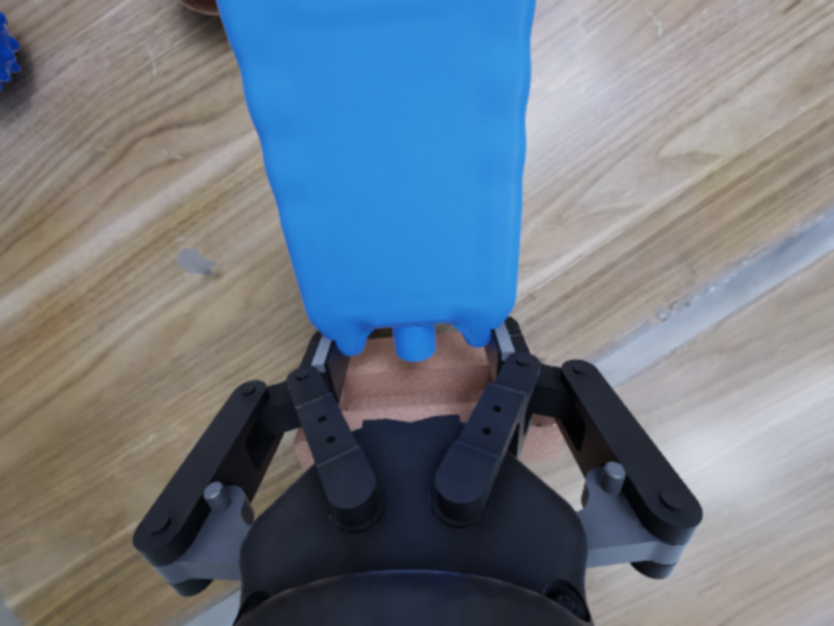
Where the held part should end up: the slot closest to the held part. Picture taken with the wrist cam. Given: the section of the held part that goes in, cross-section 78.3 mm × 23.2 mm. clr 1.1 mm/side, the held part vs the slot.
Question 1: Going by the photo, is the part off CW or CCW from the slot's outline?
It's off 2° CW.

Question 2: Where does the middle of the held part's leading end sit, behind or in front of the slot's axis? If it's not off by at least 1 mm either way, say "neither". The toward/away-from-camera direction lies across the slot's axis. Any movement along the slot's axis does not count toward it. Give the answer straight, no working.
Behind

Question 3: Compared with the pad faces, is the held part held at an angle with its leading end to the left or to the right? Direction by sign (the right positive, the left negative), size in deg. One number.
0

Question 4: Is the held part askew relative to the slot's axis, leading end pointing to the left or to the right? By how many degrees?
Right, 1 degree

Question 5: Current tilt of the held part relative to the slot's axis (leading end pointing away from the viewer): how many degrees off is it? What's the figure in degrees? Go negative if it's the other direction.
-1

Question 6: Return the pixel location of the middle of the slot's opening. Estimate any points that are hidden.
[419, 386]

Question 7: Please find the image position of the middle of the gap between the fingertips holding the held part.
[414, 329]

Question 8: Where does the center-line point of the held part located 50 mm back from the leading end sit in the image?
[405, 251]

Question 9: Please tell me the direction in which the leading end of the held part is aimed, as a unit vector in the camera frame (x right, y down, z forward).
[0.08, 0.84, 0.53]

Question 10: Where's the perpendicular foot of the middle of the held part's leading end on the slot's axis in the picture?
[416, 352]

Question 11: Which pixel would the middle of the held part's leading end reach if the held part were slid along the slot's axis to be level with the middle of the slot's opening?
[418, 384]
